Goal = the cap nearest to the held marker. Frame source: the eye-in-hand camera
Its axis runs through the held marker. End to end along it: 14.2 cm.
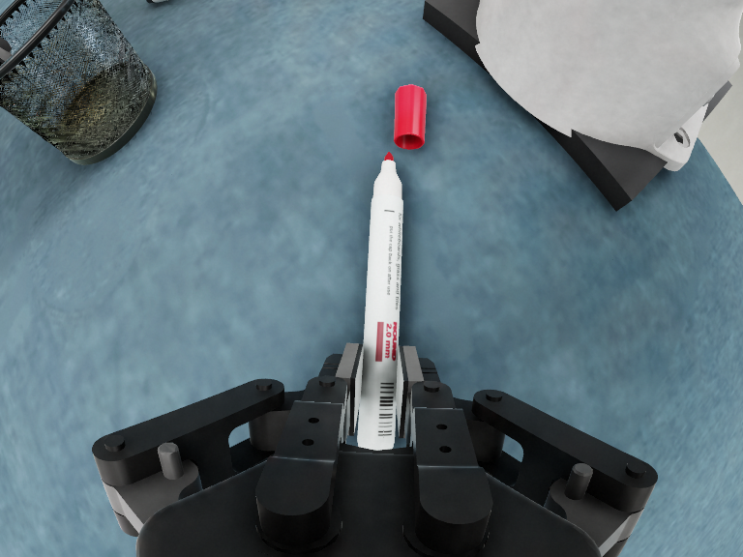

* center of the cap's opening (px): (409, 142)
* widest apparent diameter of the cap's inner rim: 27 px
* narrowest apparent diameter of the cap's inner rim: 14 px
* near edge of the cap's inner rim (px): (409, 134)
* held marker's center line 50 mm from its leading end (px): (385, 250)
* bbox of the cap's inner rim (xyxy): [395, 134, 422, 148]
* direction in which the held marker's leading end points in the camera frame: [0.05, -0.97, 0.23]
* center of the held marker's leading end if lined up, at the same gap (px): (408, 156)
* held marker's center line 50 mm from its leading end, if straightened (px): (382, 251)
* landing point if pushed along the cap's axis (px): (390, 138)

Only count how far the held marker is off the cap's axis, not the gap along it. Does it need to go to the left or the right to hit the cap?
right

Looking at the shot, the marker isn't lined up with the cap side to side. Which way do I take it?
Right

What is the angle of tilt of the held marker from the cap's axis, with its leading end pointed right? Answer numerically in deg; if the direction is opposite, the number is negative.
-1.4

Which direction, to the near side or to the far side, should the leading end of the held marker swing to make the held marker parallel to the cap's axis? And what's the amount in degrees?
near side, 1.0 degrees

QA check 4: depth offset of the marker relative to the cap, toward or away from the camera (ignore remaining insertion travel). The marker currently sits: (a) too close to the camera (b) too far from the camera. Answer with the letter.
a

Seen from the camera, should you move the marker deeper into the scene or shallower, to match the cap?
Deeper
